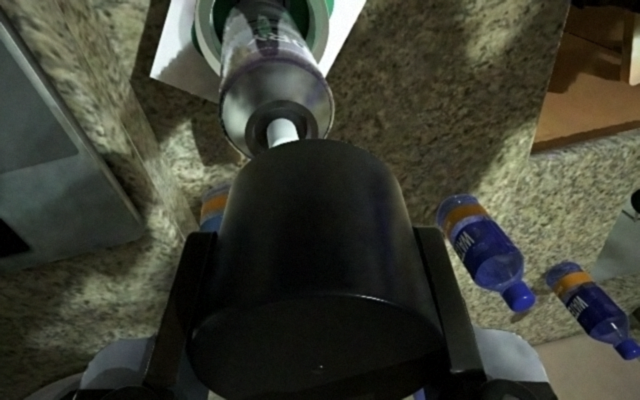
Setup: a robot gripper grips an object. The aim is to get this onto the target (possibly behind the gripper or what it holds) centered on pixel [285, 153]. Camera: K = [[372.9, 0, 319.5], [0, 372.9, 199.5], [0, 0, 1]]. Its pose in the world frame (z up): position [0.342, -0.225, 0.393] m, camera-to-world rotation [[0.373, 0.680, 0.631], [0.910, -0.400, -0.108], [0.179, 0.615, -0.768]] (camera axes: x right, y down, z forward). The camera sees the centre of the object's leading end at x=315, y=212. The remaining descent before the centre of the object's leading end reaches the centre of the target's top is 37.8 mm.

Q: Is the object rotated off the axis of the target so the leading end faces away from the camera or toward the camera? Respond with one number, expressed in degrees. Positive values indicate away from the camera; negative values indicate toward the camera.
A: -1
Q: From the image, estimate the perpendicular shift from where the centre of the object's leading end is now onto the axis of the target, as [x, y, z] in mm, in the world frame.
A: [-0.2, -5.2, 0.0]
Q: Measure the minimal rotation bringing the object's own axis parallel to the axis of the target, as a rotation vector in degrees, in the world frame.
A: [-9, 2, 0]
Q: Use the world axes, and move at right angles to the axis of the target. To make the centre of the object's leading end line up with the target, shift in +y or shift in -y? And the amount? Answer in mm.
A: -y, 5.2 mm
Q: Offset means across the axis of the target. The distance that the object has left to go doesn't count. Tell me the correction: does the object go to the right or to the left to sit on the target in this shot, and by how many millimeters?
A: To the left, 5.1 millimeters
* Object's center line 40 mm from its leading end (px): x=317, y=338
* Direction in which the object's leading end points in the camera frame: [-0.02, -0.65, 0.76]
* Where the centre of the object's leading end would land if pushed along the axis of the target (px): x=298, y=147
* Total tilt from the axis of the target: 10 degrees
